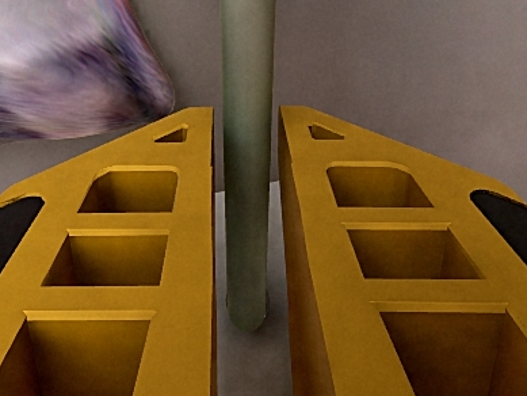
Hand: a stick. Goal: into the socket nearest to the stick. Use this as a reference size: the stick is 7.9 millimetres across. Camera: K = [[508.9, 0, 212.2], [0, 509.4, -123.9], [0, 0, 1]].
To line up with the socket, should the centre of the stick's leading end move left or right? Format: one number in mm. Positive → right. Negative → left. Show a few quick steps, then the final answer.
Leading end at [246, 308], socket at [247, 299]
Gap along the axis ≈ 3.4 mm
Pushed straight in, it lands at [246, 319]
Its miss has a component of 1.5 px left
Scale that way ≈ 4.65 px/mm
Offset = 1.5 / 4.65 = 0.3 mm
Final answer: +0.3

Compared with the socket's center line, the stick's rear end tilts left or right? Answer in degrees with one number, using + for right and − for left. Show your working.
Leading end at [246, 308]
50 mm back along its center line: [247, 145]
If it were straight, that would be at [242, 121]
The difference has a component of 3.9 px right
At about 5.79 px/mm, that's 3.9 / 5.79 = 0.7 mm
Its rear end leans asin(0.7 / 50) = 1° that way, so its leading end points left
Final answer: +1

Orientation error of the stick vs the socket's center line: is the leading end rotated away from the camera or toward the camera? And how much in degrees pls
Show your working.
Leading end at [246, 308]
50 mm back along its center line: [247, 145]
If it were straight, that would be at [242, 121]
The difference has a component of 22.8 px toward the camera
At about 4.66 px/mm, that's 22.8 / 4.66 = 4.9 mm
Its rear end leans asin(4.9 / 50) = 6° that way, so its leading end points away from the camera
Final answer: Away, 6°

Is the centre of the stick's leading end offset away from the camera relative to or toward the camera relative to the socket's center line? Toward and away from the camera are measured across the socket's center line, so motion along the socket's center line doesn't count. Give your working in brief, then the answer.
Leading end at [246, 308], socket at [247, 299]
Gap along the axis ≈ 3.4 mm
Pushed straight in, it lands at [246, 319]
Its miss has a component of 19.4 px toward the camera
Scale that way ≈ 5.26 px/mm
Offset = 19.4 / 5.26 = 3.7 mm
Final answer: Toward

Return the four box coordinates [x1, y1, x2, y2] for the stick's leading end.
[227, 286, 265, 332]

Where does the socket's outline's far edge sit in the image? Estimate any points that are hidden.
[247, 276]

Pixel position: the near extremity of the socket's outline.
[248, 325]

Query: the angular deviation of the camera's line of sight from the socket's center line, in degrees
31°

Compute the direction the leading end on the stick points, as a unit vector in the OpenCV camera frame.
[0.03, 0.91, 0.42]
